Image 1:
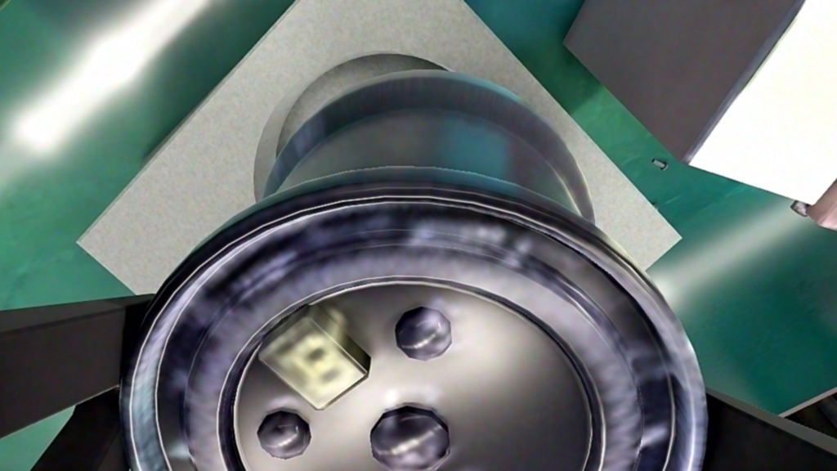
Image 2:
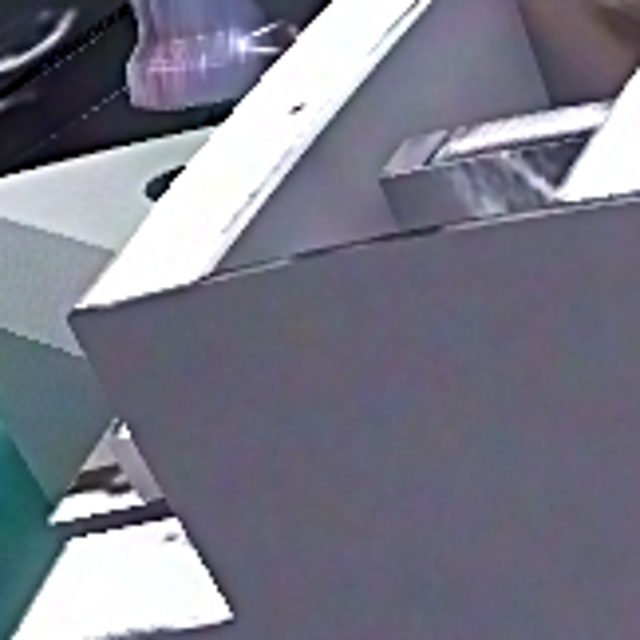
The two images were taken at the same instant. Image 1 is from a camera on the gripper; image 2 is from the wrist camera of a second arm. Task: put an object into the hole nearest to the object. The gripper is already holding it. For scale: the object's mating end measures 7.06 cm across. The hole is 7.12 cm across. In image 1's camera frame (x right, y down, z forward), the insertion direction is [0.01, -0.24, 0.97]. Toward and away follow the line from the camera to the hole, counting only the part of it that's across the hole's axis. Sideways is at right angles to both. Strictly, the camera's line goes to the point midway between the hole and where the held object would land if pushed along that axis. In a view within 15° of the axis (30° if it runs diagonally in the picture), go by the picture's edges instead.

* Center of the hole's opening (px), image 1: [384, 186]
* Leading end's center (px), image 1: [426, 228]
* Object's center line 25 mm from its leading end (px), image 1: [422, 280]
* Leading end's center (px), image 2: [261, 76]
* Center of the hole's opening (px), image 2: [270, 181]
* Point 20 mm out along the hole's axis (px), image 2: [276, 113]
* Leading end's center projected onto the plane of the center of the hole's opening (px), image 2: [252, 191]
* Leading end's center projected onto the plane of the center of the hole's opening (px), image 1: [425, 200]
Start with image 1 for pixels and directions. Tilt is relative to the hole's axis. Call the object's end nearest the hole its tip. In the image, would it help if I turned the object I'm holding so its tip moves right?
No
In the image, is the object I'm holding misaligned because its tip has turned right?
Yes
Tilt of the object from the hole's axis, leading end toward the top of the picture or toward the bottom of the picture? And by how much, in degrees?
9.8° up
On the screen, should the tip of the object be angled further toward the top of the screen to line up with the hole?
No
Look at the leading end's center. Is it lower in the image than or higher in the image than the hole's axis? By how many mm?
3.7 mm lower
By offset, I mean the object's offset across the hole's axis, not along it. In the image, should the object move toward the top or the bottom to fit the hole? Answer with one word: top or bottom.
top
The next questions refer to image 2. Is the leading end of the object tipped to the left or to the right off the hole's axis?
Right
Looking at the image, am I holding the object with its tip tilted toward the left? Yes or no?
No
